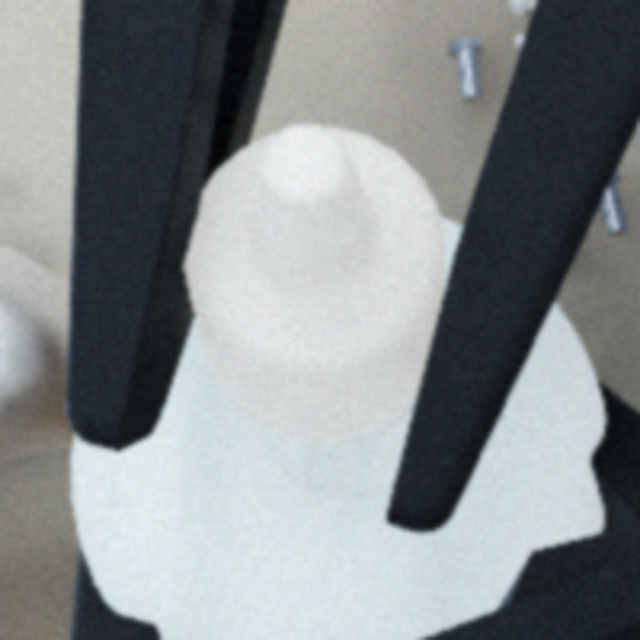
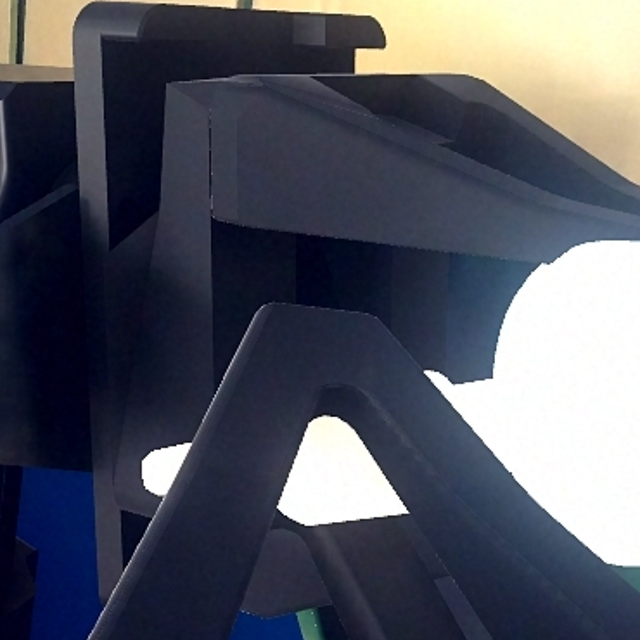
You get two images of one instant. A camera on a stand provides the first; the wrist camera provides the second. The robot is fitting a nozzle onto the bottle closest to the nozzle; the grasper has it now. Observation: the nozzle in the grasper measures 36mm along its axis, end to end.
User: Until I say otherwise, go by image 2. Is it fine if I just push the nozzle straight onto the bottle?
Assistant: No. Tilt the nozzle's rear end 4 degrees toward the bottom of the picture and 4 degrees nearer to the camera, pivoting on its leading end. Move the nozzle 2.4 mm further from the camera. Then slide it straight on.
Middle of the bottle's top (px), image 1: (344, 360)
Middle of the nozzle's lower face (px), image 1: (323, 319)
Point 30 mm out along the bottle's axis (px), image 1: (344, 210)
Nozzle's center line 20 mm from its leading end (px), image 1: (321, 250)
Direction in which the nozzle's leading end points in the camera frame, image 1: [-0.08, 0.36, 0.93]
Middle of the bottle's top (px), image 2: (448, 435)
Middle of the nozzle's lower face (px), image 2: (435, 439)
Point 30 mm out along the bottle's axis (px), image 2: (230, 477)
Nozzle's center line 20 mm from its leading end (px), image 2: (284, 458)
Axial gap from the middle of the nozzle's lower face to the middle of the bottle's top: 3.5 mm
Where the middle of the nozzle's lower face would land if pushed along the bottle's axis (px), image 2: (458, 435)
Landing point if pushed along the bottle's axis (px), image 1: (323, 334)
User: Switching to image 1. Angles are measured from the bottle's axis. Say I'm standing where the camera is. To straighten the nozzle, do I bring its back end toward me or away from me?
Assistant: Away
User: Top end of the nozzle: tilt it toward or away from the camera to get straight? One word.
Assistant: away
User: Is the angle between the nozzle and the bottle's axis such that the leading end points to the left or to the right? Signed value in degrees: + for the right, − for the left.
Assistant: 0
